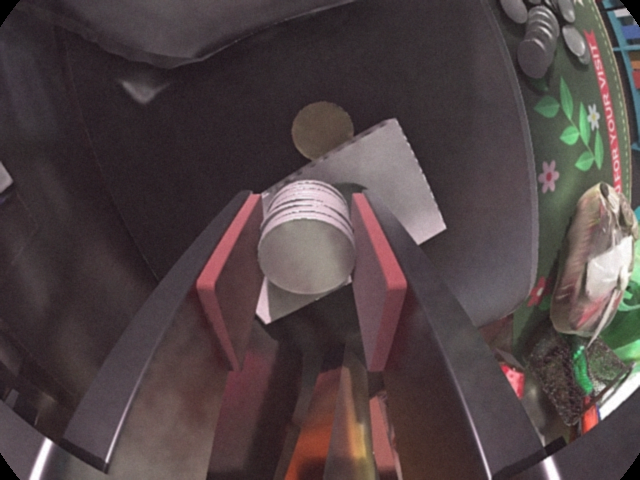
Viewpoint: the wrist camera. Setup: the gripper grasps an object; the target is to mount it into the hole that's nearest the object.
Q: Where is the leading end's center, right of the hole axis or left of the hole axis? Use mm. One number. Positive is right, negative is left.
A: -12
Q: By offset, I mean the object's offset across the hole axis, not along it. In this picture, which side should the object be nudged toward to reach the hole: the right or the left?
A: It should be nudged toward the right.
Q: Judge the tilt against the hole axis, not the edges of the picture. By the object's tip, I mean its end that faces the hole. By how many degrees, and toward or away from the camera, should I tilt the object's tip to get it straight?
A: 12 degrees, away from the camera.
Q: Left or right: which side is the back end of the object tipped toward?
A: Left
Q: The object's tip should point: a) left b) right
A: a
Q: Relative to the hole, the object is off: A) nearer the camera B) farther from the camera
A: A
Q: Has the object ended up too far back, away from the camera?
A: No
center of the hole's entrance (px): (345, 221)
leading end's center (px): (308, 216)
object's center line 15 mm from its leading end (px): (306, 245)
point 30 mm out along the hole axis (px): (359, 260)
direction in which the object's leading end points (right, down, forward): [-0.01, -0.58, 0.82]
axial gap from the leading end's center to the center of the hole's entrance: 7 mm
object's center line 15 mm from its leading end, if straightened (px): (306, 234)
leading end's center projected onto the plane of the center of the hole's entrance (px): (308, 210)
